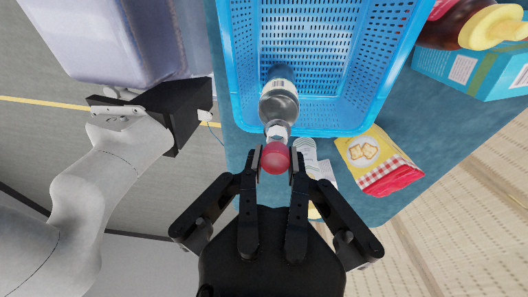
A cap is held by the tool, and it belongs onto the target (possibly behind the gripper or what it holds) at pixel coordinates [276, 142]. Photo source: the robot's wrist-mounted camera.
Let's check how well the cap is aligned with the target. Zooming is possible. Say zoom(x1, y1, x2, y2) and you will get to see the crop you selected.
zoom(220, 90, 320, 190)
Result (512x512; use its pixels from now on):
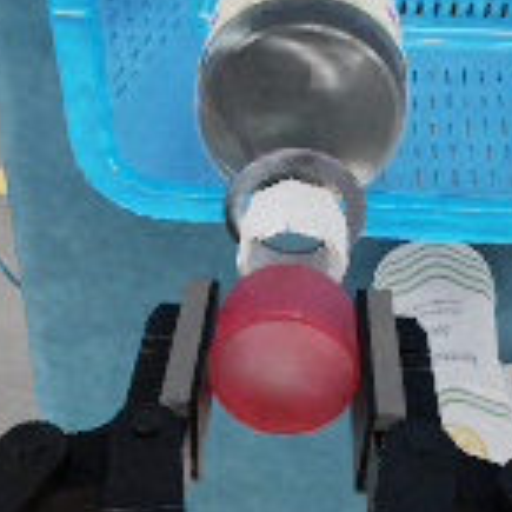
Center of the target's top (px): [291, 269]
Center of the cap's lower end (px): [286, 324]
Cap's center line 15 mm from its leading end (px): [283, 361]
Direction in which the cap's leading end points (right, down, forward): [0.10, -0.47, 0.88]
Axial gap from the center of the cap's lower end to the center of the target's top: 10 mm
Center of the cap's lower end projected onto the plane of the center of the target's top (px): [288, 295]
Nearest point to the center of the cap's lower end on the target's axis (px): [289, 298]
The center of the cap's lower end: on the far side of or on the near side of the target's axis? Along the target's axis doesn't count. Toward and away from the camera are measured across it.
Far side
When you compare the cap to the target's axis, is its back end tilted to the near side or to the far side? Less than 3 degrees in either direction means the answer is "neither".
Near side
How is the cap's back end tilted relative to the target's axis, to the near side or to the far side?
Near side
